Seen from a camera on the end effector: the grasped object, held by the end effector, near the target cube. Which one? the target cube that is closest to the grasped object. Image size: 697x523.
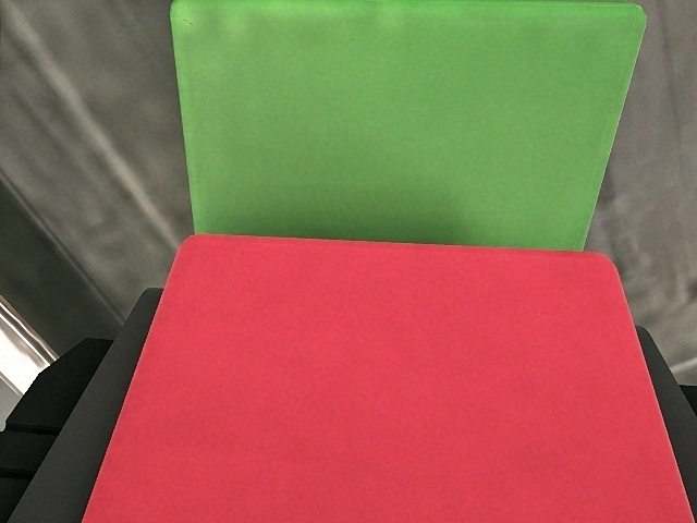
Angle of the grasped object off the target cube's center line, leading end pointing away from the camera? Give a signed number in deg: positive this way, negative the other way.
-12

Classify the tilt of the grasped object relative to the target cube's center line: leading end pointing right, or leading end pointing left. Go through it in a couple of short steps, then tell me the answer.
Leading end at (385, 356)
10 mm back along its center line: (382, 447)
If it were straight, that would be at (402, 430)
The difference has a component of 24.7 px left
At about 11.0 px/mm, that's 24.7 / 11.0 = 2.2 mm
Its tail end leans asin(2.2 / 10) = 13° that way, so its leading end points right
Answer: right

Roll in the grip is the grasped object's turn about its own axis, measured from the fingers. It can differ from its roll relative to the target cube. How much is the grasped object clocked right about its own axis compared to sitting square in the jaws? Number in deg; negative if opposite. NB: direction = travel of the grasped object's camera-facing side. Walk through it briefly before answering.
Across its leading end, its midline runs from (214, 347) to (561, 366)
Square in the fingers, that would run from (213, 343) to (559, 369)
So it's rolled about 2° left
Answer: -2

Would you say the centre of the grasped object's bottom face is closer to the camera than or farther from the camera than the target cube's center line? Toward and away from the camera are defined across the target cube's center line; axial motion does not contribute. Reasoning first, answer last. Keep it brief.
Leading end at (385, 356), target cube at (401, 224)
Gap along the axis ≈ 17.5 mm
Pushed straight on, it lands at (365, 264)
Its miss has a component of 29.3 px farther from the camera
Scale that way ≈ 6.79 px/mm
Offset = 29.3 / 6.79 = 4.3 mm
Answer: farther

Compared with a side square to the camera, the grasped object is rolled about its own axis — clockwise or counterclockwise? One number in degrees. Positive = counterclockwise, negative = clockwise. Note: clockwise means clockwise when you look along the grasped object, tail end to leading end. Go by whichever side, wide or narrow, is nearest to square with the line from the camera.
-1

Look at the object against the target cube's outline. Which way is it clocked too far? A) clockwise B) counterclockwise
B

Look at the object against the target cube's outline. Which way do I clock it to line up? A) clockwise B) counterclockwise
A
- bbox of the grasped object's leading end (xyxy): [180, 223, 617, 446]
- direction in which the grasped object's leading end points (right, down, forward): [0.07, -0.73, 0.68]
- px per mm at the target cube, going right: 8.2
